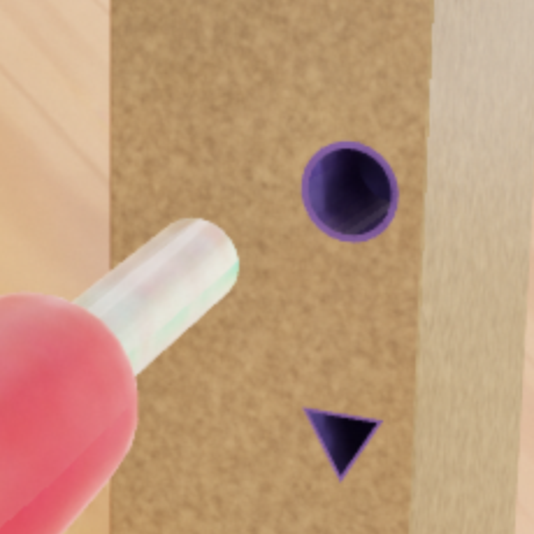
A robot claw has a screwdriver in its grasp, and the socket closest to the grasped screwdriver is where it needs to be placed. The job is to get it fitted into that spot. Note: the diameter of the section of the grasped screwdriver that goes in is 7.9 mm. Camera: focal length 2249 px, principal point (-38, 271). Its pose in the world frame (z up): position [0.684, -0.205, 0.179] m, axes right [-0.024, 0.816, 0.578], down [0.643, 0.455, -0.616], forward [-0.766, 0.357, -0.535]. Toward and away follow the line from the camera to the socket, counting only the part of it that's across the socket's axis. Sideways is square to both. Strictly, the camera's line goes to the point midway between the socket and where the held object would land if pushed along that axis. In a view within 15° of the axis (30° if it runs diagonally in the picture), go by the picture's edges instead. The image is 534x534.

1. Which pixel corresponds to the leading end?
(197, 259)

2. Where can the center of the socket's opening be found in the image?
(349, 192)

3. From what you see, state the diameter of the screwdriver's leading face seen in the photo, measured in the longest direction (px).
89

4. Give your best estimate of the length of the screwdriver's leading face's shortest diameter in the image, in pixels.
79

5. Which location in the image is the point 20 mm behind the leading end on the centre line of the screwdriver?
(108, 332)

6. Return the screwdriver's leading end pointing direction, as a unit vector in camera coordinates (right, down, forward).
[0.44, -0.29, 0.85]

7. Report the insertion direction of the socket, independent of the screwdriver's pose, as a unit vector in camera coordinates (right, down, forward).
[0.50, -0.25, 0.83]

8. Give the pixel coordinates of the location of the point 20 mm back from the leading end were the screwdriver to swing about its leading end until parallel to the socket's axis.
(94, 322)

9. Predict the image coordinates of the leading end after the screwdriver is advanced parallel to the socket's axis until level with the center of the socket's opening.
(340, 173)

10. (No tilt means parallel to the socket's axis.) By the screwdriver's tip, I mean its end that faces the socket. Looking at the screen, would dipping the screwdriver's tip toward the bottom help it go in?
Yes

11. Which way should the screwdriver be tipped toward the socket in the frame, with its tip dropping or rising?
dropping

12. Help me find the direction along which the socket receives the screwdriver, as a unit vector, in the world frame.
[-0.81, 0.59, 0.00]

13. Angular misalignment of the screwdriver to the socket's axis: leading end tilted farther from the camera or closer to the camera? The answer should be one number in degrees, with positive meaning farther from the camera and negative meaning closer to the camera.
2

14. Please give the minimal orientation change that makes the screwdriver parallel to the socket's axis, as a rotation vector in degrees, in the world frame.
[1, 1, -4]

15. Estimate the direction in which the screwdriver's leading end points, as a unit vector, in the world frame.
[-0.85, 0.53, -0.02]

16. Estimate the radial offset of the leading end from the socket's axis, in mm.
2.1
